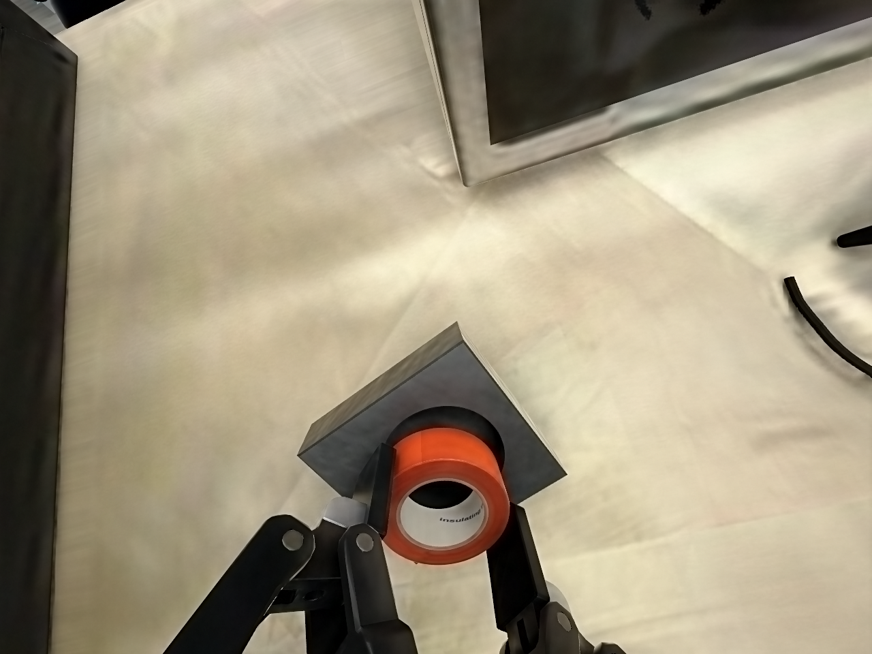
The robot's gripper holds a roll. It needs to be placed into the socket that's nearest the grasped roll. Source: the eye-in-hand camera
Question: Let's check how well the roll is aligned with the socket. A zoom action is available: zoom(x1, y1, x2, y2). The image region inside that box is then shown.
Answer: zoom(310, 340, 570, 600)
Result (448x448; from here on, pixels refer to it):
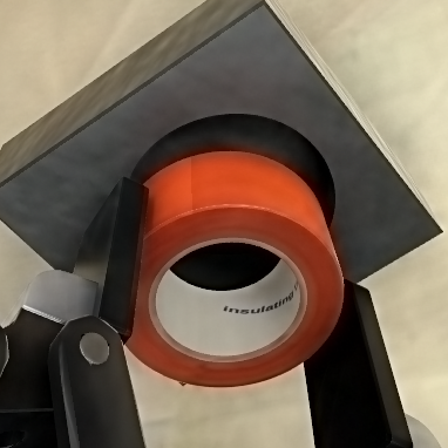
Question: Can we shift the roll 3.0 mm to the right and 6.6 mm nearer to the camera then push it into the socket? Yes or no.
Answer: Yes. It's already straight, so go ahead.
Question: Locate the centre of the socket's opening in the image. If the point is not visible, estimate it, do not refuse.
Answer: [231, 206]
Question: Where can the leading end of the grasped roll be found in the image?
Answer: [222, 239]
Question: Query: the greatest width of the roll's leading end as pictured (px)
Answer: 207
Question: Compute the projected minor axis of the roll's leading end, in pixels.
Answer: 167
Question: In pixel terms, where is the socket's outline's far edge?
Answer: [239, 288]
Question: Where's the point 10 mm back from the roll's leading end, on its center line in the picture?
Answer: [225, 270]
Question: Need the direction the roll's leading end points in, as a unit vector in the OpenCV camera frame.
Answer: [-0.06, -0.32, 0.94]
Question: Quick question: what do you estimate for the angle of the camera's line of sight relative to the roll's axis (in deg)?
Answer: 42
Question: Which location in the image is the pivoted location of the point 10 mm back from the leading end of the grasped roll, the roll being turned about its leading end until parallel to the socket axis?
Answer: [225, 270]
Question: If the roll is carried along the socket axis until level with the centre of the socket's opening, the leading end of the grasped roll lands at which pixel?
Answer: [221, 228]
